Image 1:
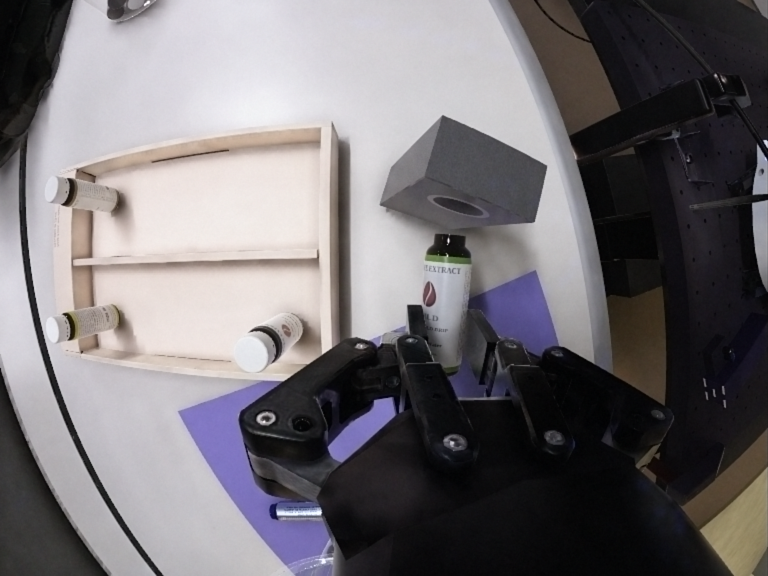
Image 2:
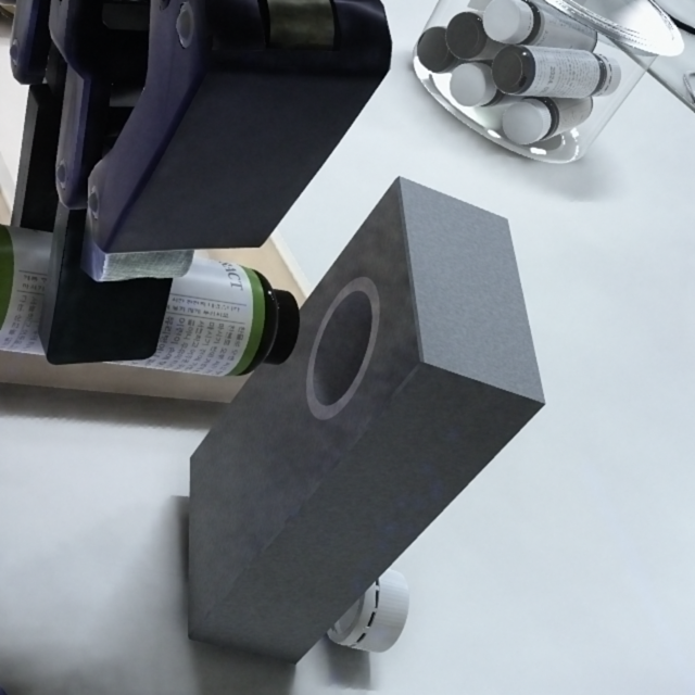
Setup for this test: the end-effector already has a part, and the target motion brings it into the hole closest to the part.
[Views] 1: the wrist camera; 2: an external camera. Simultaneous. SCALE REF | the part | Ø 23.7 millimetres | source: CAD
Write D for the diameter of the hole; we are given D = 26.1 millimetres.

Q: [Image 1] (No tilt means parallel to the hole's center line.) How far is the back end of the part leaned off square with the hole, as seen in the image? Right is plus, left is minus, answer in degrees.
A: 12°

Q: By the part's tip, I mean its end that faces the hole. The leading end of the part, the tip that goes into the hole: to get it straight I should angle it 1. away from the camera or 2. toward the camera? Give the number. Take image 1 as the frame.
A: 1

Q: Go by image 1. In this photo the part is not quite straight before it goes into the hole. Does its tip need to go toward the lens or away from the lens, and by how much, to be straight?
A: Away from the lens, 5°
